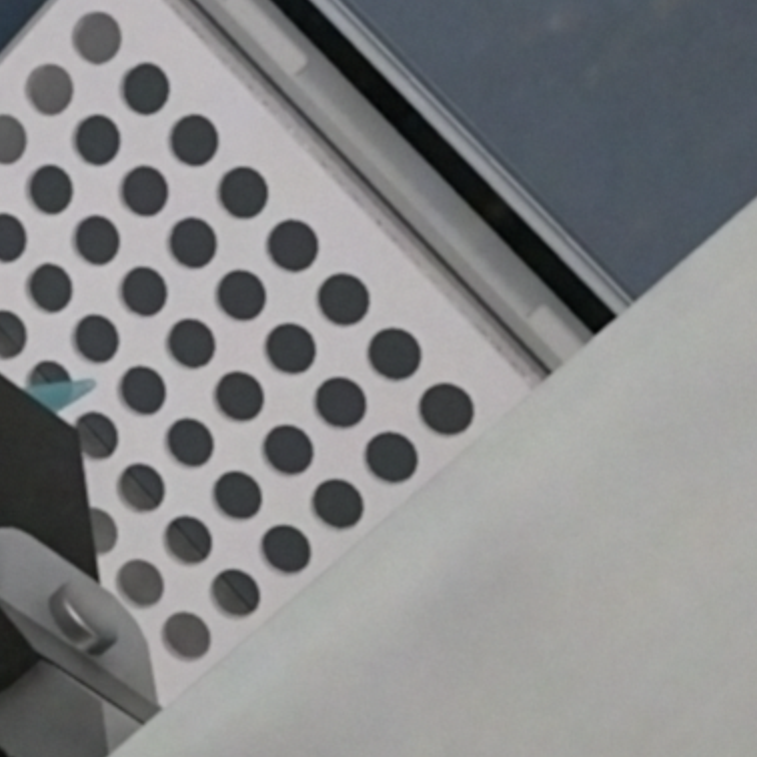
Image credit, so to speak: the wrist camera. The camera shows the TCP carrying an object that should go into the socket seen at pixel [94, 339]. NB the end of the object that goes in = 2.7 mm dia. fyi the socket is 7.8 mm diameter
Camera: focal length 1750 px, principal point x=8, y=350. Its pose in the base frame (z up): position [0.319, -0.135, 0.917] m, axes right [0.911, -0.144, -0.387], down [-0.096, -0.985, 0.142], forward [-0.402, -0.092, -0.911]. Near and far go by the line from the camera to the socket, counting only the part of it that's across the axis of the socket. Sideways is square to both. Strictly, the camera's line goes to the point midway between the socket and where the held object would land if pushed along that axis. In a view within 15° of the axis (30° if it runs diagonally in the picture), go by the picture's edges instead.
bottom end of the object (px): x=91, y=384
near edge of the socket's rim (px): x=116, y=329
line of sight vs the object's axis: 20.5 degrees
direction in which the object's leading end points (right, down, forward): [0.37, -0.10, 0.92]
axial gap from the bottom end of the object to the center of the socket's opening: 19.7 mm
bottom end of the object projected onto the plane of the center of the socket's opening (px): x=136, y=363
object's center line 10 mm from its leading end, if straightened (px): x=65, y=396

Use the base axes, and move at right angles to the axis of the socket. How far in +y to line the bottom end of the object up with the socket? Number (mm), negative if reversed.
4.2

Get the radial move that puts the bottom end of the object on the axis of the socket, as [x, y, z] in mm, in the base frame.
[-6.2, 4.2, 0.0]

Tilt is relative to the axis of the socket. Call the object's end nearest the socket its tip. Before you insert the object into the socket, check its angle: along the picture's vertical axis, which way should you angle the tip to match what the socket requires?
Up

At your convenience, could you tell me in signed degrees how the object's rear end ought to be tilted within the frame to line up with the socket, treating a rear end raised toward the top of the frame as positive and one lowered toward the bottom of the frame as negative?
-1.9°

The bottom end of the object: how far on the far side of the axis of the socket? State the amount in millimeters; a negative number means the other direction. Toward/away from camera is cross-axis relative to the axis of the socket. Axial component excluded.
-4.7

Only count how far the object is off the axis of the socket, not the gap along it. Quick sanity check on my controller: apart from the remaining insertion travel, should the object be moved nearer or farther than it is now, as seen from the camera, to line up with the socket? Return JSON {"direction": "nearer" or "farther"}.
{"direction": "farther"}

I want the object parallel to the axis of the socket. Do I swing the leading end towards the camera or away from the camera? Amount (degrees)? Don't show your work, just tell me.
1.8 degrees towards
